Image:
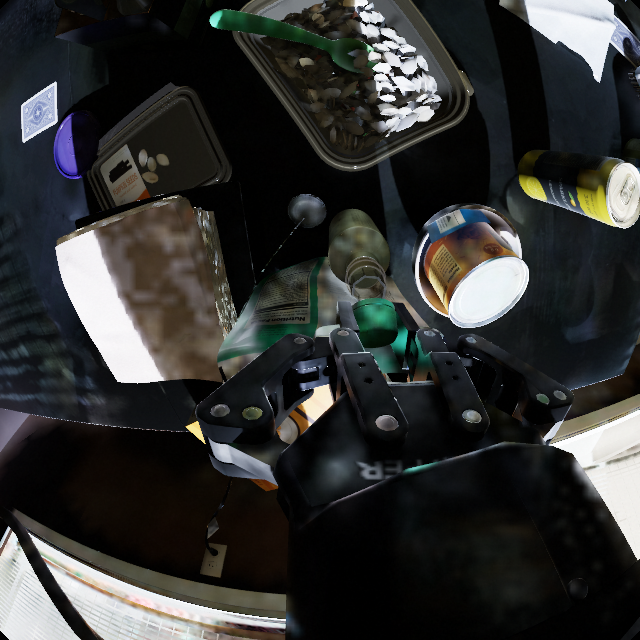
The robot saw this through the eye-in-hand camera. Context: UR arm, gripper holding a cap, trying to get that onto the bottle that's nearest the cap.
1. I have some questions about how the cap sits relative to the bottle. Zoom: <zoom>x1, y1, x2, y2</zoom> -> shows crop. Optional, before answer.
<zoom>310, 250, 430, 370</zoom>
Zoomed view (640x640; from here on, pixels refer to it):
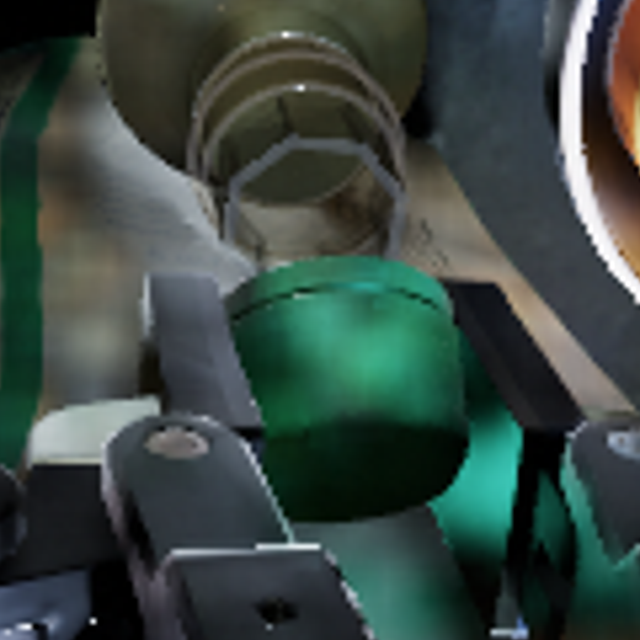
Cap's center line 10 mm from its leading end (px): (338,407)
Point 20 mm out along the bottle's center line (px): (336,308)
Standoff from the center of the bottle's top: 11.6 mm
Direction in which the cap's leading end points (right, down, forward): [0.00, -0.88, 0.48]
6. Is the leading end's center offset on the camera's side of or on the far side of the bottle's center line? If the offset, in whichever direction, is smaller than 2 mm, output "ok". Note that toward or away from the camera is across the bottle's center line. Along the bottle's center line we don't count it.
Far side
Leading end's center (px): (330,320)
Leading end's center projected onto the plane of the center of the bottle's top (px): (318,271)
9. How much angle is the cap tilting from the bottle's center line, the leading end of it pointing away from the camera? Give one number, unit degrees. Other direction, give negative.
-31
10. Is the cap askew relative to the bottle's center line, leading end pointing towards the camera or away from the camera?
Towards
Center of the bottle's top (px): (314,223)
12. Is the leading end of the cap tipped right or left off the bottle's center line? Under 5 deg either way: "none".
Right
